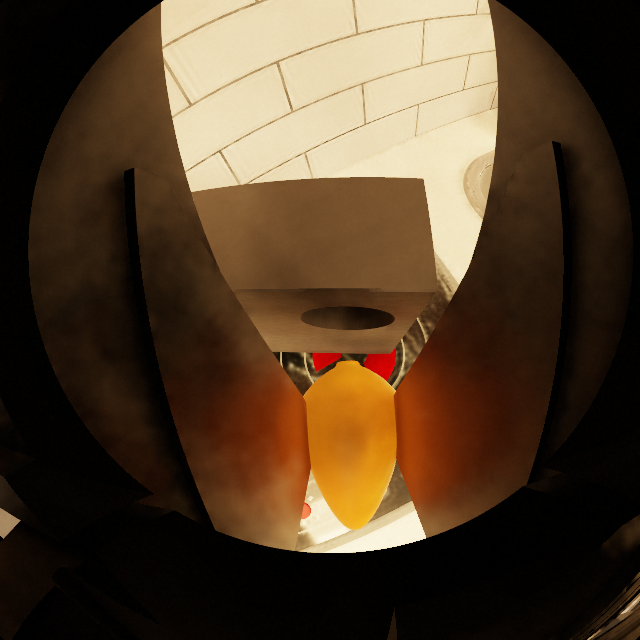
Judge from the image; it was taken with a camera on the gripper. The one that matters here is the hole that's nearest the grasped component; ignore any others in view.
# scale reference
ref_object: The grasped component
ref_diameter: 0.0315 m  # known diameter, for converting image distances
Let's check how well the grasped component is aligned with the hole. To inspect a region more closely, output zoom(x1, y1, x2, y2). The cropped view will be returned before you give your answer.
zoom(150, 290, 500, 640)
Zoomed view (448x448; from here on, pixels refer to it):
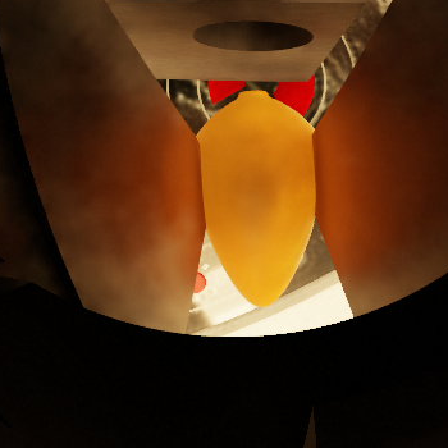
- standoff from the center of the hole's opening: 14 mm
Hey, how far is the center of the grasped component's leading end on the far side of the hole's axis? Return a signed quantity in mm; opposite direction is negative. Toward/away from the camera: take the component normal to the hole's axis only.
-2
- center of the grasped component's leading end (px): (252, 90)
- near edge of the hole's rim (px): (252, 20)
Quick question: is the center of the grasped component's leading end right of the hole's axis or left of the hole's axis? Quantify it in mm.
0 mm
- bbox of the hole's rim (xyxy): [191, 20, 313, 51]
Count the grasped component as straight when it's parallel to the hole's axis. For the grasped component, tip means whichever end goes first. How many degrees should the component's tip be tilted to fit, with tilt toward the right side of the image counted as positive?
5°
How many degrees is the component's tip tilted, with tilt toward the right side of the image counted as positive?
-5°
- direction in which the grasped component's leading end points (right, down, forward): [-0.05, -0.97, 0.25]
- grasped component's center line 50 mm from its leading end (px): (263, 282)
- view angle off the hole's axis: 76°
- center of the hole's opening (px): (252, 38)
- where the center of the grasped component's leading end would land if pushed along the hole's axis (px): (253, 36)
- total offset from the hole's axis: 2 mm
